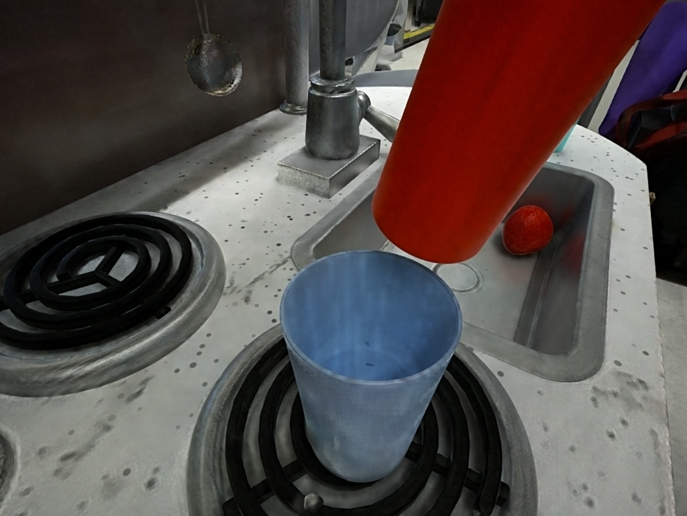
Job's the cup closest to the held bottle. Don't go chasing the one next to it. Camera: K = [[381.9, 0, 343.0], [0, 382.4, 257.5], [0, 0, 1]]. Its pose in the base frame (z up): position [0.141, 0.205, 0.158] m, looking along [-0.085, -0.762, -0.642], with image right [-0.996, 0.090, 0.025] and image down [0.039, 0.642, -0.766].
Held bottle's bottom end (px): (426, 221)
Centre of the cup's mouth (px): (370, 305)
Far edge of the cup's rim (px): (381, 252)
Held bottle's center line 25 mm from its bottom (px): (466, 146)
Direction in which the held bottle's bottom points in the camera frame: [-0.22, 0.64, 0.74]
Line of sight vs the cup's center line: 43.3°
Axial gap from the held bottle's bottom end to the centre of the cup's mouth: 14.2 mm
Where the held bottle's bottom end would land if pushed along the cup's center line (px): (418, 259)
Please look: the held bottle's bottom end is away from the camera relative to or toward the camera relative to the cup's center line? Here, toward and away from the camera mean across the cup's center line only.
Away
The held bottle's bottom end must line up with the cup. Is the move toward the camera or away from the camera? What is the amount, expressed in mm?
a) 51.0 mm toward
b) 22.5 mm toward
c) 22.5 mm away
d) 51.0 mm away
b
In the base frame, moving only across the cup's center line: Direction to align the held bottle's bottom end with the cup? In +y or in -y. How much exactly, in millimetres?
+y, 18.0 mm
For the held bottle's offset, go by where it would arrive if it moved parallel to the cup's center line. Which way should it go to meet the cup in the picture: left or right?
Left
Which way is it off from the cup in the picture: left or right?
Right
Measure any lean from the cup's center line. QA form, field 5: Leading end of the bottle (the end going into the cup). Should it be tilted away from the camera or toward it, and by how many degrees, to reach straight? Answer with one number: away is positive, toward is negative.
-6.7°
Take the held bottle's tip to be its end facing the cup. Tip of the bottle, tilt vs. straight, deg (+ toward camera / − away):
-6.7°
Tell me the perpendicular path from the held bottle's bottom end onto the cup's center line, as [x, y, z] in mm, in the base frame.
[17.7, 18.0, 0.0]
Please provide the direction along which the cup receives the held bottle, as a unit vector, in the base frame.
[0.00, 0.00, -1.00]
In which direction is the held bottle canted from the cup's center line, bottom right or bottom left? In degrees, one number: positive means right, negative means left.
-12.8
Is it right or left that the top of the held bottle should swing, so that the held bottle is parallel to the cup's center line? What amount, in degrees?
Left, 12.8°
